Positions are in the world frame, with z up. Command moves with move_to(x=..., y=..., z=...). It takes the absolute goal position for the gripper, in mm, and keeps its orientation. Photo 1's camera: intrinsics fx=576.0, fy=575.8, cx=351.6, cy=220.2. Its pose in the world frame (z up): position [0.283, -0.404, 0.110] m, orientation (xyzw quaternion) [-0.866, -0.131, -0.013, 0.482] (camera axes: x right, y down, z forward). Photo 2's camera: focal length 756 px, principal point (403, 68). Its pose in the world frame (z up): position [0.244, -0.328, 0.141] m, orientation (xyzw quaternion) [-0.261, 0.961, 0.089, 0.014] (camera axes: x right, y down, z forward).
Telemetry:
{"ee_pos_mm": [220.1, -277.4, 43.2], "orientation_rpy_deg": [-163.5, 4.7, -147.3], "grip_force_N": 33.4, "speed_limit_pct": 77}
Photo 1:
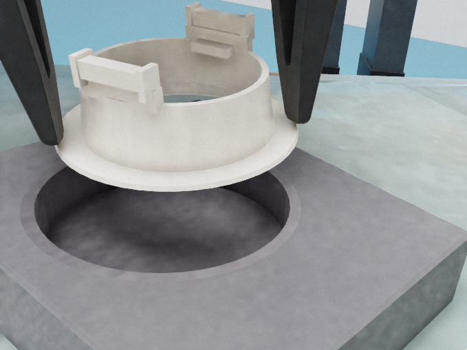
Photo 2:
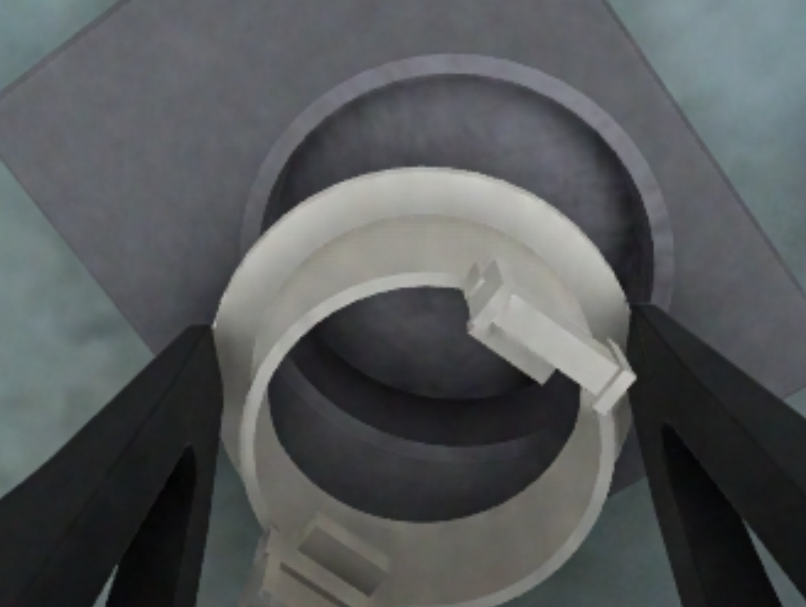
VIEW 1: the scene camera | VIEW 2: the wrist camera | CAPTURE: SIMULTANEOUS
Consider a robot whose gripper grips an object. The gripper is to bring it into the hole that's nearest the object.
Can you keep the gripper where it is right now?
move_to(x=220.1, y=-277.4, z=43.2)
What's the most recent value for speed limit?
77%
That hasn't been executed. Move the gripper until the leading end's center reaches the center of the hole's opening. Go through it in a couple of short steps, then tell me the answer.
Now at [220.1, -277.4, 43.2]
Move by [1.3, -10.3, -14.6]
x: 220.1 + 1.3 = 221.4
y: -277.4 - 10.3 = -287.7
z: 43.2 - 14.6 = 28.6
So: move_to(x=221.4, y=-287.7, z=28.6)
